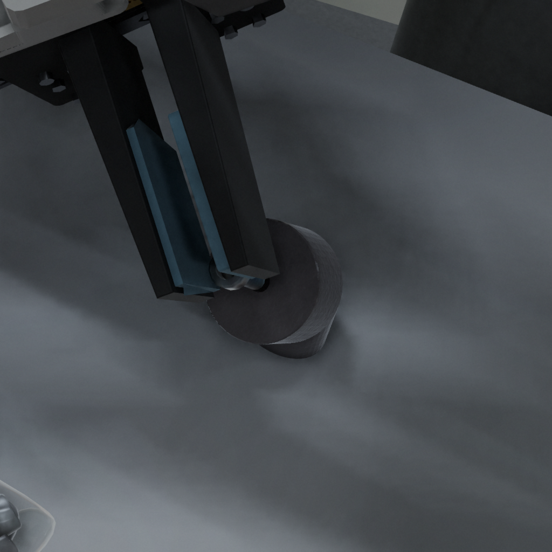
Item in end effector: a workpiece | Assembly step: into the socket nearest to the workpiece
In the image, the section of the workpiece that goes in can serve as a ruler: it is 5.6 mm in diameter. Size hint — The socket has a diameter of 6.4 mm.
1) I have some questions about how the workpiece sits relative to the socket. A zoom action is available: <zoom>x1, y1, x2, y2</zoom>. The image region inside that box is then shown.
<zoom>200, 230, 300, 330</zoom>
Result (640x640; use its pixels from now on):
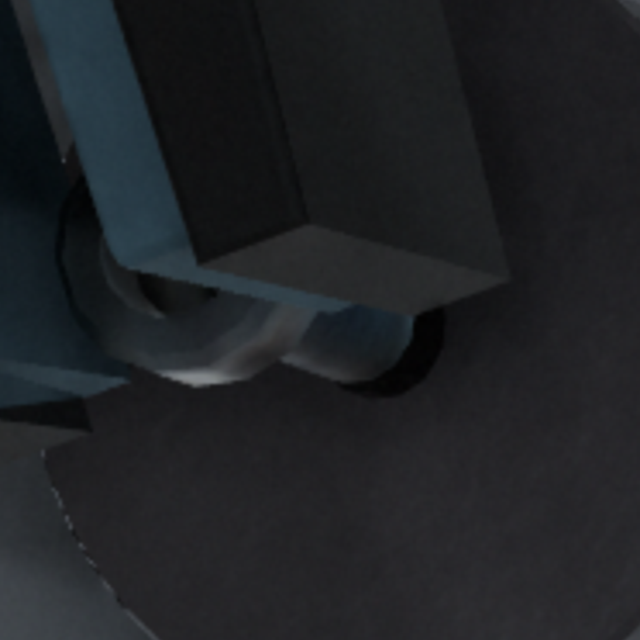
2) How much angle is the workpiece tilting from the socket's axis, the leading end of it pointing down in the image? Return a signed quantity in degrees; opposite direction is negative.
4
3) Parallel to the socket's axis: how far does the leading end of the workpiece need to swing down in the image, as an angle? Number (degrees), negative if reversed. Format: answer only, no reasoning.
-4
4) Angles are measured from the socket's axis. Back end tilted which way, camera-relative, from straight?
Toward the camera.
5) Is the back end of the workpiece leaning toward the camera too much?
Yes
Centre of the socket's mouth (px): [378, 326]
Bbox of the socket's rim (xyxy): [312, 253, 445, 398]
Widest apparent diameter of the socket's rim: 147 px
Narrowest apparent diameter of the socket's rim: 131 px
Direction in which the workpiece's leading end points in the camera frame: [0.26, 0.11, 0.96]
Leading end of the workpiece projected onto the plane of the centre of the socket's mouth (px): [377, 322]
